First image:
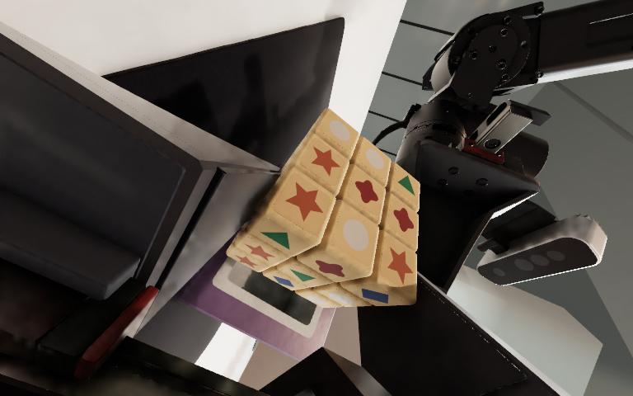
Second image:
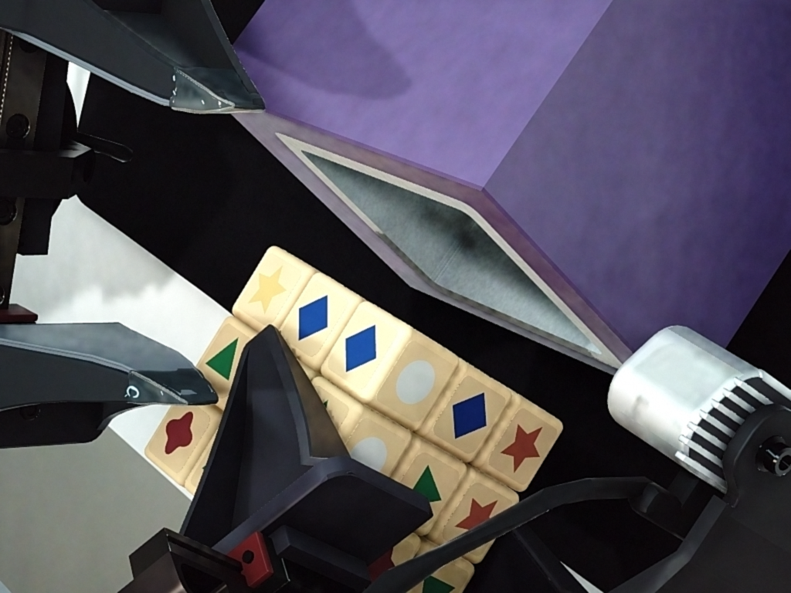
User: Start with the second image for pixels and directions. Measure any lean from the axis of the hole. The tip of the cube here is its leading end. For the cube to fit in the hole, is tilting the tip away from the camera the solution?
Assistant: Yes
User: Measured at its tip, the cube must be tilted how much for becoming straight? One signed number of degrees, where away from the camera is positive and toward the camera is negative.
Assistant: +9.1°
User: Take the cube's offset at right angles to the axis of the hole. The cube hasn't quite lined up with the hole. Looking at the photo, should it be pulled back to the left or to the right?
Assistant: It should be pulled back to the left.
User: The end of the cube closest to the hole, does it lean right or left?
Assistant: It leans left.
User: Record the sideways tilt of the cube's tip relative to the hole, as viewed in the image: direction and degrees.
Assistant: Left, 3.2°
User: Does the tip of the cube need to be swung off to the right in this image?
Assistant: Yes.
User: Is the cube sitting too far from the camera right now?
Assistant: Yes
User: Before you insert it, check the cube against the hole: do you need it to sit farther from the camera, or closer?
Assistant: Closer
